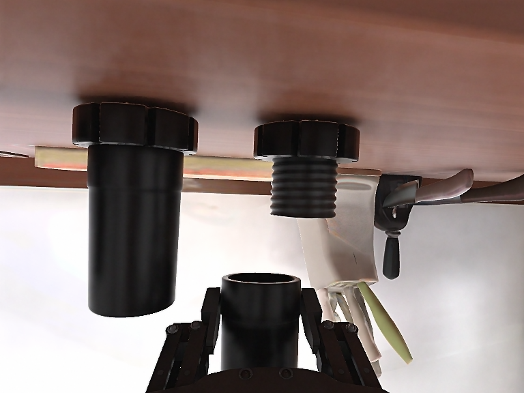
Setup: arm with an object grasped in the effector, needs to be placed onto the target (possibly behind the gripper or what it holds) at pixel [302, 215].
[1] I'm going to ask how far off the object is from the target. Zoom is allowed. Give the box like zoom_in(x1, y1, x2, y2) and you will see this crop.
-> zoom_in(150, 173, 370, 393)
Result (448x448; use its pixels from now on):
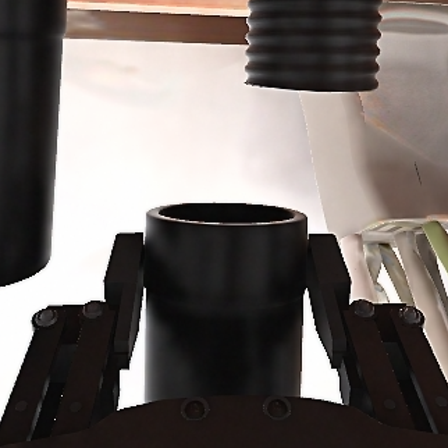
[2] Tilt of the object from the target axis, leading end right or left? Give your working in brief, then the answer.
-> Leading end at x=226, y=212
30 mm back along its center line: x=223, y=328
If it were straight, that would be at x=221, y=322
The difference has a component of 3.1 px right
At about 3.75 px/mm, that's 3.1 / 3.75 = 0.8 mm
Its back end leans asin(0.8 / 30) = 2° that way, so its leading end points left
Answer: Left
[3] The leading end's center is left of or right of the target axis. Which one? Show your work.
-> Leading end at x=226, y=212, target at x=310, y=85
Gap along the axis ≈ 35.0 mm
Pushed straight on, it lands at x=232, y=82
Its miss has a component of 77.9 px left
Scale that way ≈ 3.76 px/mm
Offset = 77.9 / 3.76 = 20.7 mm
Answer: Left
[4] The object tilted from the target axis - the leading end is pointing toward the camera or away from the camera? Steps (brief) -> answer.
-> Leading end at x=226, y=212
30 mm back along its center line: x=223, y=328
If it were straight, that would be at x=221, y=322
The difference has a component of 6.8 px toward the camera
At about 1.71 px/mm, that's 6.8 / 1.71 = 4.0 mm
Its back end leans asin(4.0 / 30) = 8° that way, so its leading end points away from the camera
Answer: Away
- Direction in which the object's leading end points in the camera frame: [0.02, -0.99, 0.10]
